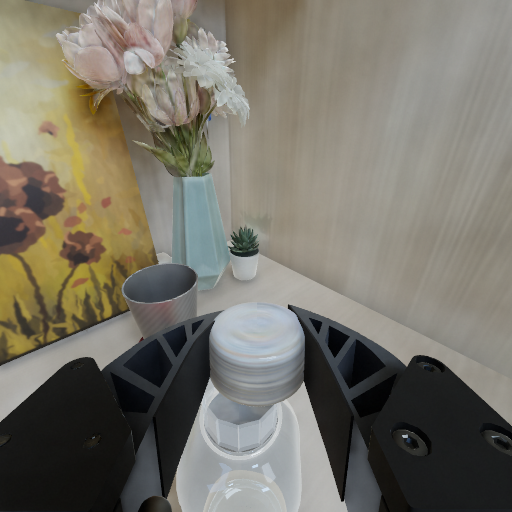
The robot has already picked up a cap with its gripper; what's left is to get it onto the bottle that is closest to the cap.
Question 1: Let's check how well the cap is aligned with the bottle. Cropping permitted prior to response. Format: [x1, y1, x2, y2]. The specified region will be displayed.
[160, 260, 350, 450]
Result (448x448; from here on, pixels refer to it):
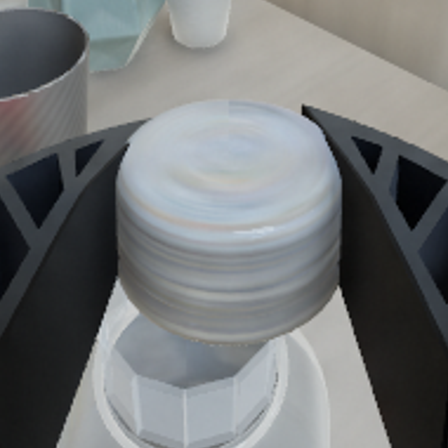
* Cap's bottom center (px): (229, 248)
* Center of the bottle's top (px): (190, 296)
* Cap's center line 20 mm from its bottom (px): (229, 155)
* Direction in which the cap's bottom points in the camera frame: [0.01, 0.94, 0.33]
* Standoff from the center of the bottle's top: 9.8 mm
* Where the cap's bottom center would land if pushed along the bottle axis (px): (228, 282)
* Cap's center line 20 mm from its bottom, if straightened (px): (231, 167)
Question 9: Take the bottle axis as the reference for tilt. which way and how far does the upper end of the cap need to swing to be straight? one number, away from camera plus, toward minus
-9°
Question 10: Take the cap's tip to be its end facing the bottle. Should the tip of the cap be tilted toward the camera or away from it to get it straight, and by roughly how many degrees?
Away from the camera, 9°
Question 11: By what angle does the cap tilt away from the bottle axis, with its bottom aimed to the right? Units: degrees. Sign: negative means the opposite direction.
1
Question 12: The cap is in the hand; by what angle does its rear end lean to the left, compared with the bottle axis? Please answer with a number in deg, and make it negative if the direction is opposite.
1
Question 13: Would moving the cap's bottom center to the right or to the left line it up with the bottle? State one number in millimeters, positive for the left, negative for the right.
7.2
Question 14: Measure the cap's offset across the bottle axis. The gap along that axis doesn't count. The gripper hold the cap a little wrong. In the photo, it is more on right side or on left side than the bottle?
Right side
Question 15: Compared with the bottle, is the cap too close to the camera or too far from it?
Too far
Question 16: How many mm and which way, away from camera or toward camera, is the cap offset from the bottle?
2.7 mm away from the camera.
